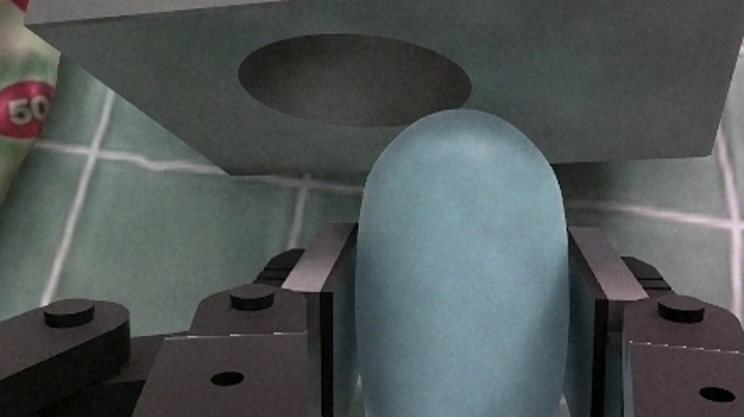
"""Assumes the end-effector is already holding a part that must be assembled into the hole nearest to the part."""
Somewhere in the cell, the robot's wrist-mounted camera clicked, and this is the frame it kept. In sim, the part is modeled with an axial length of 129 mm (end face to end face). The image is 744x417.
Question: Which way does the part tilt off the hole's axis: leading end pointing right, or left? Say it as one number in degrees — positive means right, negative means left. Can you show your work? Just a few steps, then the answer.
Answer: Leading end at (461, 114)
30 mm back along its center line: (461, 304)
If it were straight, that would be at (458, 303)
The difference has a component of 3.2 px right
At about 6.82 px/mm, that's 3.2 / 6.82 = 0.5 mm
Its back end leans asin(0.5 / 30) = 1° that way, so its leading end points left
Final answer: -1
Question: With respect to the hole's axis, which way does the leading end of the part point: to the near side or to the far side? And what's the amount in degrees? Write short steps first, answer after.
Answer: If it were straight, the part would be seen about 68° from end-on
It's seen about 68° from end-on
Its back end leans 68 - 68 = 0°
Final answer: 0 degrees
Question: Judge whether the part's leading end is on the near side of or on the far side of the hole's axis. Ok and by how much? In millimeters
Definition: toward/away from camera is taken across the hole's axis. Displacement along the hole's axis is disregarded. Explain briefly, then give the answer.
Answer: Leading end at (461, 114), hole at (355, 86)
Gap along the axis ≈ 3.2 mm
Pushed straight in, it lands at (461, 96)
Its miss has a component of 5.4 px to the far side
Scale that way ≈ 2.53 px/mm
Offset = 5.4 / 2.53 = 2.1 mm
Final answer: far side, 2.1 mm
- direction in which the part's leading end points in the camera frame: [0.02, -0.93, 0.36]
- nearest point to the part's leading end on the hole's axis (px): (354, 105)
